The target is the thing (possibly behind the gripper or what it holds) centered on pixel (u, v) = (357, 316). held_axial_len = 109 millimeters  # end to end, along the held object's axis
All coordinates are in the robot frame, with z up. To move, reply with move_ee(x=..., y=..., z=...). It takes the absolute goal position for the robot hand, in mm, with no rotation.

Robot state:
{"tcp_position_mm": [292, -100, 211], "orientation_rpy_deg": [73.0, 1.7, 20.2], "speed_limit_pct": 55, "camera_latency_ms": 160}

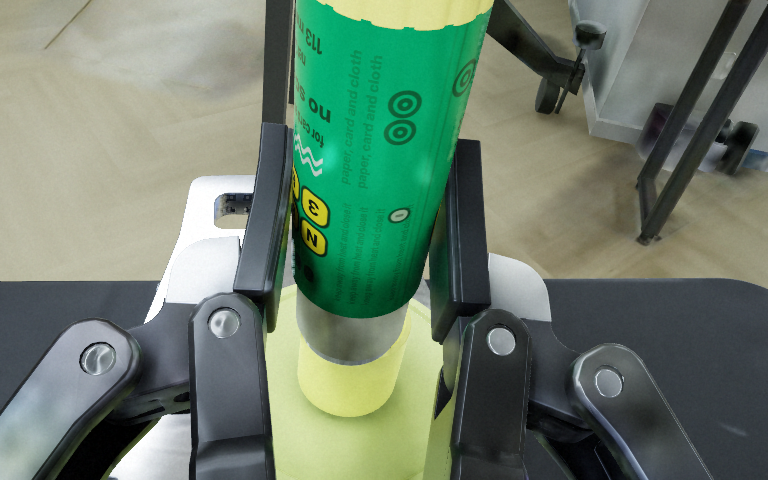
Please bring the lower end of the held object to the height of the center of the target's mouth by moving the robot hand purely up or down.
move_ee(x=292, y=-100, z=199)
